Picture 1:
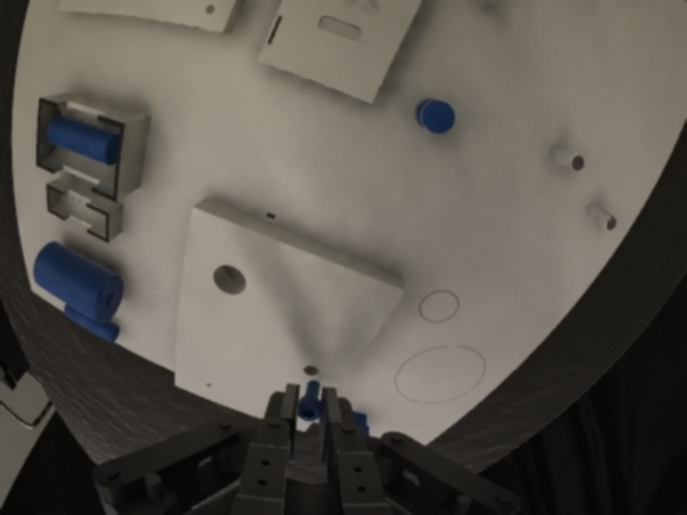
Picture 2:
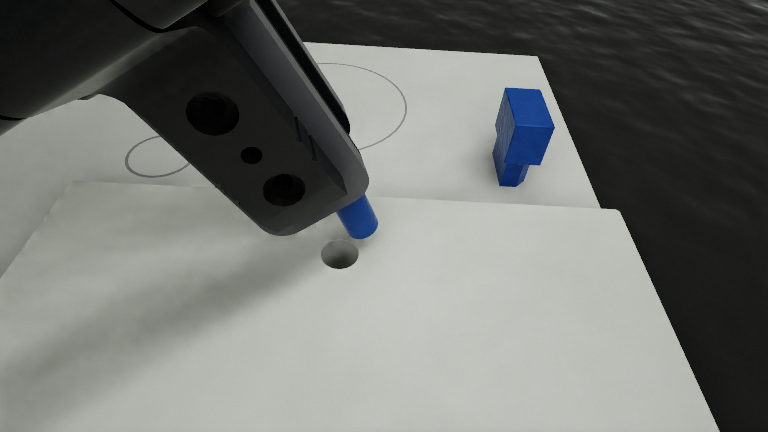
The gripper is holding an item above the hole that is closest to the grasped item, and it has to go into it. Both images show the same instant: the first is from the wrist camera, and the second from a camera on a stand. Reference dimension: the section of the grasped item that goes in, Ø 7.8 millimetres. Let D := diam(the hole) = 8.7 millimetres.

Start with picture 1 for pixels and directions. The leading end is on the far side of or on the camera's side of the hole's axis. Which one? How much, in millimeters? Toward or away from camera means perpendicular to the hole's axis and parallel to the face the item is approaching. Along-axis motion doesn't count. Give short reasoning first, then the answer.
Picture 1: leading end at [313, 385], hole at [311, 371]
Picture 2: leading end at [363, 226], hole at [339, 253]
Let g be the gap along the axis, d the offset away from picture 1's camera, and s the offset to the right in picture 1
s ≈ 2.8 mm
In picture 1 it looks 7.9 mm out along the axis: 0.78 g + 0.63 d - 0.01 s = 7.9
In picture 2 it looks 5.7 mm across the axis (right is positive): 0.99 d - 0.13 s = 5.7
Solving: g = 5.2 mm, d = 6.1 mm
Answer: far side, 6.1 mm
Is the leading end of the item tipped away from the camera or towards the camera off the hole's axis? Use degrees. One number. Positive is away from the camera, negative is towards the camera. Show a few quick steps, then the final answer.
If it were straight, the item would be seen about 54° from end-on
It's seen about 34° from end-on
Its rear end leans 54 - 34 = 20° towards the camera, so its leading end points away from the camera
Answer: 20
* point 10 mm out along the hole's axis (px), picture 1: [308, 384]
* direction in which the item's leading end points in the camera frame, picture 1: [0.03, -0.18, 0.98]
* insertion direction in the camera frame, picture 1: [0.06, -0.50, 0.86]
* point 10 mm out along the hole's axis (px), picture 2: [339, 225]
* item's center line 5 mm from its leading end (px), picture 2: [356, 214]
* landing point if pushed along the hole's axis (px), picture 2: [362, 241]
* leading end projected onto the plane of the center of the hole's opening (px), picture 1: [315, 378]
